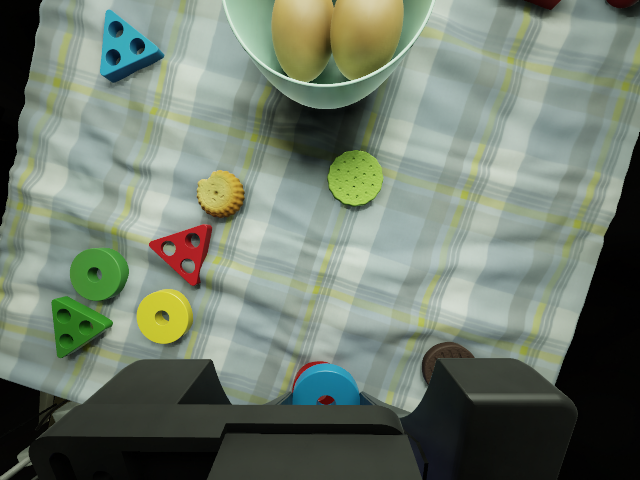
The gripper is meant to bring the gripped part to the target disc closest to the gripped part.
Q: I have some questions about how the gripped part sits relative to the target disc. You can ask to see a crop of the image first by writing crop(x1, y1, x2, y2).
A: crop(270, 280, 460, 470)
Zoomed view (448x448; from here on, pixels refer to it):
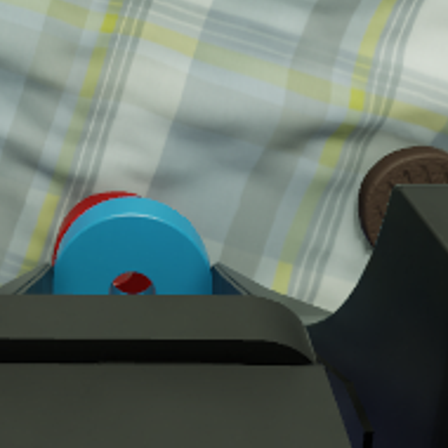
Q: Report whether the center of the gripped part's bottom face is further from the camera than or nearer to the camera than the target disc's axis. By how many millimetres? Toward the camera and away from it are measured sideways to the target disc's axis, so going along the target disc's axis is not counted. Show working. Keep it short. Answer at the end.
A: Leading end at [132, 272], target disc at [115, 266]
Gap along the axis ≈ 29.4 mm
Pushed straight on, it lands at [132, 205]
Its miss has a component of 62.1 px nearer to the camera
Scale that way ≈ 2.77 px/mm
Offset = 62.1 / 2.77 = 22.4 mm
Final answer: 22.4 mm nearer
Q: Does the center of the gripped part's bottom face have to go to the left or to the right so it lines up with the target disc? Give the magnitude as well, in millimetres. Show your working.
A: Leading end at [132, 272], target disc at [115, 266]
Gap along the axis ≈ 29.4 mm
Pushed straight on, it lands at [132, 205]
Its miss has a component of 15.1 px to the right
Scale that way ≈ 2.85 px/mm
Offset = 15.1 / 2.85 = 5.3 mm
Final answer: 5.3 mm left
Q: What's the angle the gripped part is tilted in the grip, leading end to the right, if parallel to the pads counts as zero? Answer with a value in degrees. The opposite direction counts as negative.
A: 0
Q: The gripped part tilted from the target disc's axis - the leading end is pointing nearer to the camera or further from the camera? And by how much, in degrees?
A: 1° further
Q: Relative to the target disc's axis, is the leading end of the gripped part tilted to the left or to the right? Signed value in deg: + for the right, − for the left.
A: -1
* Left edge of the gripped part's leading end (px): [54, 268]
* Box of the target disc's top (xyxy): [51, 204, 180, 328]
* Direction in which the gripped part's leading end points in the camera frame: [0.02, -0.03, 1.00]
